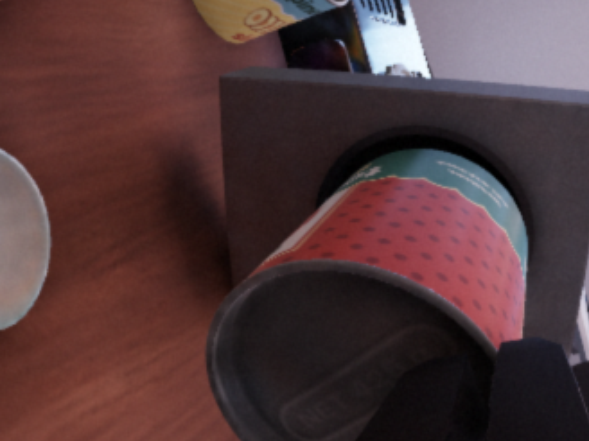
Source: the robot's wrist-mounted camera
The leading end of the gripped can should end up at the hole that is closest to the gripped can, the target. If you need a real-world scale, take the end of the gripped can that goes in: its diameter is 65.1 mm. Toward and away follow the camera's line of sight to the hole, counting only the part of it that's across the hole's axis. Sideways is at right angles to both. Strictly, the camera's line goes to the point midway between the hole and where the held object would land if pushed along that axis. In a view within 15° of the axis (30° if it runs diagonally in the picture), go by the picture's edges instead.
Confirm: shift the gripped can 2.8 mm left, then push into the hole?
Yes. It's already straight, so go ahead.
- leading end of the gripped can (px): (425, 246)
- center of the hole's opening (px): (421, 234)
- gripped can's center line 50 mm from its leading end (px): (387, 327)
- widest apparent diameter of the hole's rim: 205 px
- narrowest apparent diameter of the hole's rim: 183 px
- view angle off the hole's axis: 26°
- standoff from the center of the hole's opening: 5.1 mm
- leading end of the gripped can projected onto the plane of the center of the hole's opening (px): (428, 239)
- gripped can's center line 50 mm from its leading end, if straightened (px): (389, 330)
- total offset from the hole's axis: 2.9 mm
